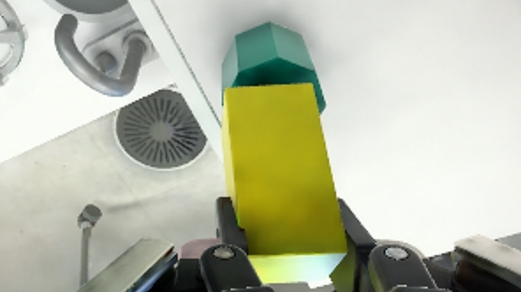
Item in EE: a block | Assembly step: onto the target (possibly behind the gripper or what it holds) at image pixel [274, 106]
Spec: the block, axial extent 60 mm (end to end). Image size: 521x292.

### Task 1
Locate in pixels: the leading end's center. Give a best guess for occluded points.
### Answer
[263, 109]
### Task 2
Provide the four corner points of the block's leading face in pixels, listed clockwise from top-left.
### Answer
[224, 86], [313, 81], [297, 130], [220, 134]
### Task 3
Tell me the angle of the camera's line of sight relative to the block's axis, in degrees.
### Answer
56
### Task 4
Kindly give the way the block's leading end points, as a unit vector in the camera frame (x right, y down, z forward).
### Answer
[-0.03, -0.88, 0.48]
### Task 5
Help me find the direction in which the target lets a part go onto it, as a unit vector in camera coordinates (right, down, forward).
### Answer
[0.08, -0.58, 0.81]
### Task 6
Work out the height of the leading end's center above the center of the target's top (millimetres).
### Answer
11.2
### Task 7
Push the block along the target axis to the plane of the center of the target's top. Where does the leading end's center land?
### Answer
[261, 95]
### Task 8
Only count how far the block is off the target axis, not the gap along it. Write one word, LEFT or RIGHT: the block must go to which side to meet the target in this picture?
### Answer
RIGHT
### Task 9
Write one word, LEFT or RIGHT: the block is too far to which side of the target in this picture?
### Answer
LEFT
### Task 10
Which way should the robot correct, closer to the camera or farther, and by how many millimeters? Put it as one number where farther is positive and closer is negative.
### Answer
+5.8 mm
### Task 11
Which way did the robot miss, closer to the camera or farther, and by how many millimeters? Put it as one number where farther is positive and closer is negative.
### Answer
-5.8 mm
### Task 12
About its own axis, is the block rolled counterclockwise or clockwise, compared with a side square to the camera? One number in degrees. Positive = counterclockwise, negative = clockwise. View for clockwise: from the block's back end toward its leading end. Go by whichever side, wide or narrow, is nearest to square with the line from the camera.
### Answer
-12
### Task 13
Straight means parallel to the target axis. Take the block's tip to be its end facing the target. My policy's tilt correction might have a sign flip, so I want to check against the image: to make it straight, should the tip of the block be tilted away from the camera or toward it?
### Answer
The tip should be tilted away from the camera.
